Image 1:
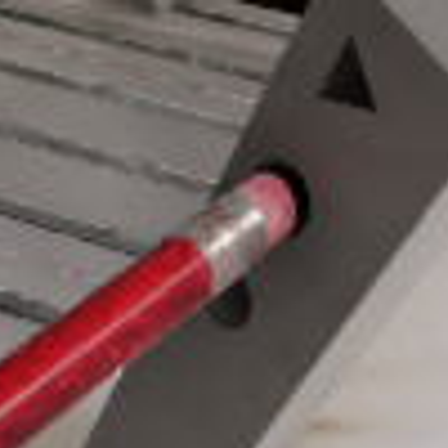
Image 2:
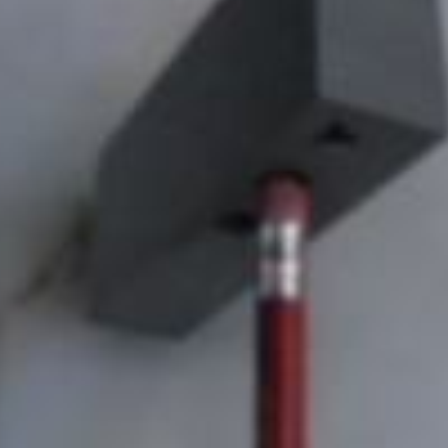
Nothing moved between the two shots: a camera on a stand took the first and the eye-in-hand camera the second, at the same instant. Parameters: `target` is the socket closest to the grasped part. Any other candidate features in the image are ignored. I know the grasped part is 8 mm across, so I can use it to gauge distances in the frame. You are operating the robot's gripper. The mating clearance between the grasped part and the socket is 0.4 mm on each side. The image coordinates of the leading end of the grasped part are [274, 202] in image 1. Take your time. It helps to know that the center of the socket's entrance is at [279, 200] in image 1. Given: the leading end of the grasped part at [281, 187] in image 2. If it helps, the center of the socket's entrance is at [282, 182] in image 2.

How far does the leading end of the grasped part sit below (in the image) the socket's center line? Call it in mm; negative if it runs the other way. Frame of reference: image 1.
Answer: -0.1
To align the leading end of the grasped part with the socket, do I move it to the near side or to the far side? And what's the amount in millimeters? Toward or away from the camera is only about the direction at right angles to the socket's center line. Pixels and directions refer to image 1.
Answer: 0.1 mm to the near side
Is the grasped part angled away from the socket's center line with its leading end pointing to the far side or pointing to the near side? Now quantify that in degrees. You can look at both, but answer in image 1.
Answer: 2° to the near side
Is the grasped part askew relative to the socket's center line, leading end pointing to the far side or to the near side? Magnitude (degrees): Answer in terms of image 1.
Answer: 2° to the near side
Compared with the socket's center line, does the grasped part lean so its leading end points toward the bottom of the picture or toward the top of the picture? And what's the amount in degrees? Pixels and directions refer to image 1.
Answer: 1° up
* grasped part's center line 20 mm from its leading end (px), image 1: [180, 274]
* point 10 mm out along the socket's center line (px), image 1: [235, 231]
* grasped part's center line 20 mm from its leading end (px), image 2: [280, 307]
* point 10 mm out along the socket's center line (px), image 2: [282, 239]
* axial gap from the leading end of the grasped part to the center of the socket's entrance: 0.9 mm
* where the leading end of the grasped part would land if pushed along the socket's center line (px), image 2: [281, 182]
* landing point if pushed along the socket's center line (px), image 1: [278, 200]
